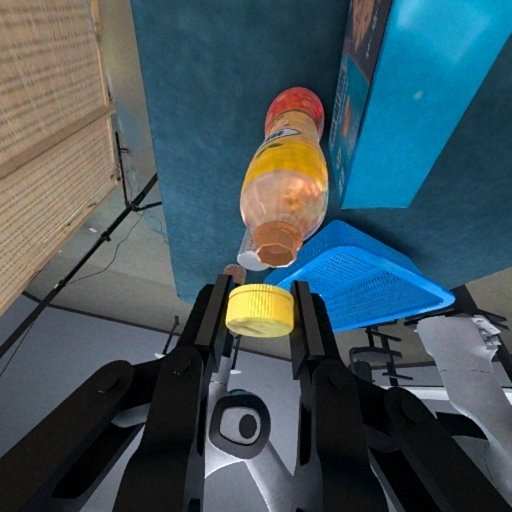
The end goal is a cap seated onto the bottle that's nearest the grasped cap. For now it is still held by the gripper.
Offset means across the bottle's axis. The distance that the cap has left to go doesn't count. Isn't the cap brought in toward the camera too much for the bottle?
Yes
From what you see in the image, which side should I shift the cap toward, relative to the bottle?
The right
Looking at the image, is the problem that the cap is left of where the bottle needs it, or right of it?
It's left of it.
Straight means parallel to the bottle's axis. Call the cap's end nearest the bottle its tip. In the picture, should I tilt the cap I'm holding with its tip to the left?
No
